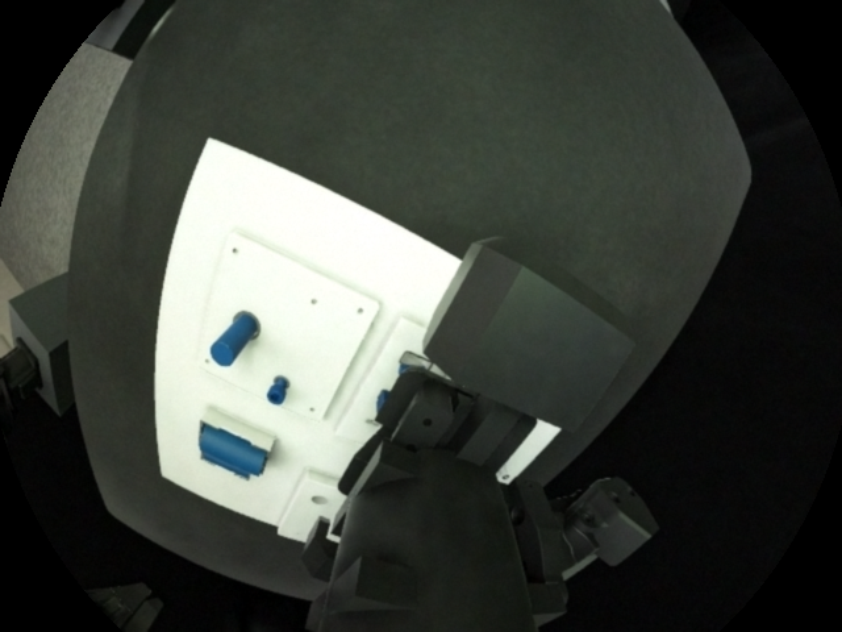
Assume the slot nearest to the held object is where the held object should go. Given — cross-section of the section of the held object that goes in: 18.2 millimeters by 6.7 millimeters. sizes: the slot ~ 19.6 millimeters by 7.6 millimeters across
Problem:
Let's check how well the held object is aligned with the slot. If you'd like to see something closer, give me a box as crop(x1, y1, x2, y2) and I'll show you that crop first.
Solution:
crop(330, 310, 470, 450)
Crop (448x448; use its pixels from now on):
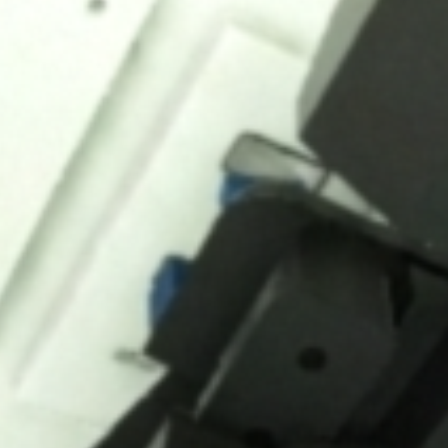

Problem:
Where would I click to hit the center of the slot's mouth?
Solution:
(277, 169)

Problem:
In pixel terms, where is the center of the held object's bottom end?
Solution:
(261, 190)

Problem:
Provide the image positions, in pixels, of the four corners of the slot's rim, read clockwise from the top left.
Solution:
(246, 138), (324, 171), (306, 197), (229, 165)

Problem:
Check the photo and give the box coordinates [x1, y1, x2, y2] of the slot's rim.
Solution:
[229, 138, 324, 197]

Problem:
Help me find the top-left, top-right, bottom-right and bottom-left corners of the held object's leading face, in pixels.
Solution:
(224, 174), (304, 179), (296, 205), (217, 200)

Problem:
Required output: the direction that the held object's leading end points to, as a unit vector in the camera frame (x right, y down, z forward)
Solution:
[-0.27, -0.38, 0.88]

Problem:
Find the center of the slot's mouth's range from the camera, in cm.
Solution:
21.0 cm

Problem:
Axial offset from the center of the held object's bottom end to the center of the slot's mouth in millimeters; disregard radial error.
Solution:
3.0 mm

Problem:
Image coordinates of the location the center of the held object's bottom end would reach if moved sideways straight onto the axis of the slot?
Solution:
(278, 176)

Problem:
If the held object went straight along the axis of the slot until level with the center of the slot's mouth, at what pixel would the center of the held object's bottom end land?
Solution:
(259, 182)

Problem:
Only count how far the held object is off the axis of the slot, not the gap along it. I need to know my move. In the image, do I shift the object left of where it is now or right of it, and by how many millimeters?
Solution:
Right of it, 4.4 mm

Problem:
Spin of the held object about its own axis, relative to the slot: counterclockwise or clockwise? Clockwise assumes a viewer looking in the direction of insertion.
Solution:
Counterclockwise

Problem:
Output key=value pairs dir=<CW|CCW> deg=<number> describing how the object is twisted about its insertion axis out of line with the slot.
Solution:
dir=CCW deg=16

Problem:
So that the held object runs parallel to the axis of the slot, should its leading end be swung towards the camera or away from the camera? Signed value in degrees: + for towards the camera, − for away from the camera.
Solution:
-2

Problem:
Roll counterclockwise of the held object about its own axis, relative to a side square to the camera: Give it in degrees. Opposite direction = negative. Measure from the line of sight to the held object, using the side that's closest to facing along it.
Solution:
-33

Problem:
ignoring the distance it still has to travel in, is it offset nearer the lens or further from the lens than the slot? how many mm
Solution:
further from the lens, 2.6 mm

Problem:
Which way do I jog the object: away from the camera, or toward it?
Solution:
toward
